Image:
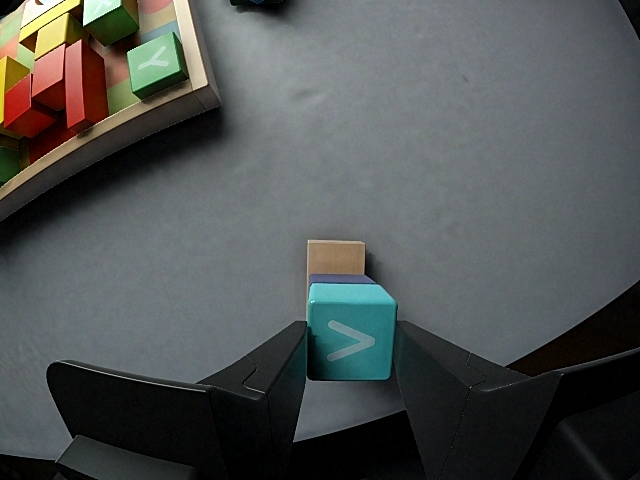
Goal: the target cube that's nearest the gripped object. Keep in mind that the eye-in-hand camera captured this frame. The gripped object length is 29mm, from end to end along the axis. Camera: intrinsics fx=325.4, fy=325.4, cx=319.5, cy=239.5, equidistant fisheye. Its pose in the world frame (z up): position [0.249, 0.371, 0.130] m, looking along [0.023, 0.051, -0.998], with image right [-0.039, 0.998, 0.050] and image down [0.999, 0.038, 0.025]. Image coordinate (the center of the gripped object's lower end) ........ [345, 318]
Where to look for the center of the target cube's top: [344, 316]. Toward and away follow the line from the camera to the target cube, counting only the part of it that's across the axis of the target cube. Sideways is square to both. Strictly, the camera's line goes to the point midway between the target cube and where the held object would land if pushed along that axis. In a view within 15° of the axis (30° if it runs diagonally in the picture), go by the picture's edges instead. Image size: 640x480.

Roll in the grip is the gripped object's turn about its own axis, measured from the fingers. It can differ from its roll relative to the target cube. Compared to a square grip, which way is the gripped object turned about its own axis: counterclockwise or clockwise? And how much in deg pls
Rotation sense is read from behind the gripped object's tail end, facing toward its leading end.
1 deg clockwise
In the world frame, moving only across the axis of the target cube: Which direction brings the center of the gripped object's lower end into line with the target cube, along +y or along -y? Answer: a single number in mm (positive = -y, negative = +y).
0
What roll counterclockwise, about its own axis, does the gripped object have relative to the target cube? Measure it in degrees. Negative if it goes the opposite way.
0
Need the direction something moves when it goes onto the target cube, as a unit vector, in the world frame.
[0.00, 0.00, -1.00]
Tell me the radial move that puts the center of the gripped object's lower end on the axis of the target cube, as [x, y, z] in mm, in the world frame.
[0.3, -0.1, 0.0]
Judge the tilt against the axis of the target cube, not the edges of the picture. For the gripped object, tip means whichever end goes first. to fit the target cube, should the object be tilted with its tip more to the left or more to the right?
left
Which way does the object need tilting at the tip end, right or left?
Left
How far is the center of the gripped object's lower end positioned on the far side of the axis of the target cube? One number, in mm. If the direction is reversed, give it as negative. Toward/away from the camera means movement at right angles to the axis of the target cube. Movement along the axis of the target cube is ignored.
0
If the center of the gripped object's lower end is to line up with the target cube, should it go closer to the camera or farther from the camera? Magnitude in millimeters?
0 mm
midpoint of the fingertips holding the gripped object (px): [346, 336]
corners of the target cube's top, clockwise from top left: [310, 281], [380, 283], [375, 348], [308, 349]
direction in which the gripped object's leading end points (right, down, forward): [0.00, -0.05, 1.00]
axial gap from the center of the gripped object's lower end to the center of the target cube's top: 3 mm
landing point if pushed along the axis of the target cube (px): [344, 316]
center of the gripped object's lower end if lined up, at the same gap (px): [344, 318]
